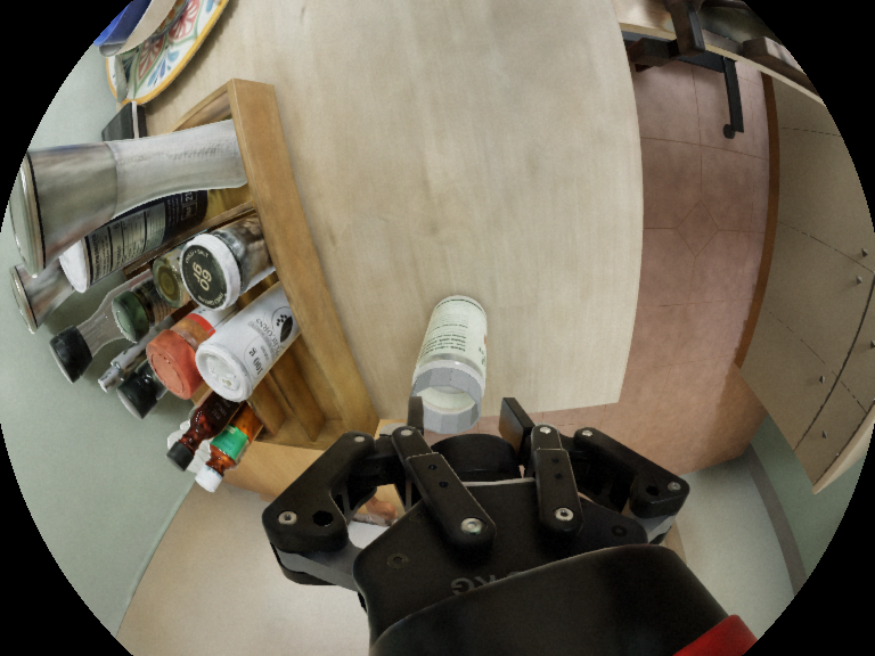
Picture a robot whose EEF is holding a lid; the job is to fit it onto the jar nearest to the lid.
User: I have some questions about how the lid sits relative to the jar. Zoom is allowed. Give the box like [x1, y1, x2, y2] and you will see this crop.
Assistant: [390, 300, 600, 510]
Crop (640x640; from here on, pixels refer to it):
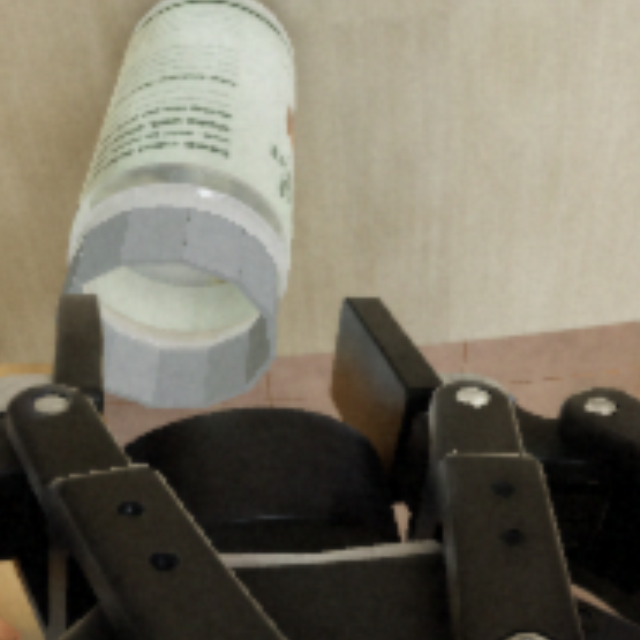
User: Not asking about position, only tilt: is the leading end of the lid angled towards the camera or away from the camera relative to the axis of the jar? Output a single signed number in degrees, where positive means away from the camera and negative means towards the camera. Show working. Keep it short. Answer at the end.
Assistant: Leading end at (234, 499)
10 mm back along its center line: (242, 551)
If it were straight, that would be at (230, 551)
The difference has a component of 0.7 px towards the camera
At about 3.15 px/mm, that's 0.7 / 3.15 = 0.2 mm
Its tail end leans asin(0.2 / 10) = 1° that way, so its leading end points away from the camera
So: 1
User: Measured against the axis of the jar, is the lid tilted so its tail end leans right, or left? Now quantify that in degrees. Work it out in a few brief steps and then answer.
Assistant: Leading end at (234, 499)
10 mm back along its center line: (242, 551)
If it were straight, that would be at (230, 551)
The difference has a component of 11.4 px right
At about 6.45 px/mm, that's 11.4 / 6.45 = 1.8 mm
Its tail end leans asin(1.8 / 10) = 10° that way, so its leading end points left
So: Right, 10°
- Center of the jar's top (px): (166, 339)
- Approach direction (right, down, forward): [0.13, -0.52, 0.84]
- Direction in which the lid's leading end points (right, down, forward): [-0.05, -0.51, 0.86]
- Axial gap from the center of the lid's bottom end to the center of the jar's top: 36.4 mm
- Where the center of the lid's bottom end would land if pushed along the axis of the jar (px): (246, 339)
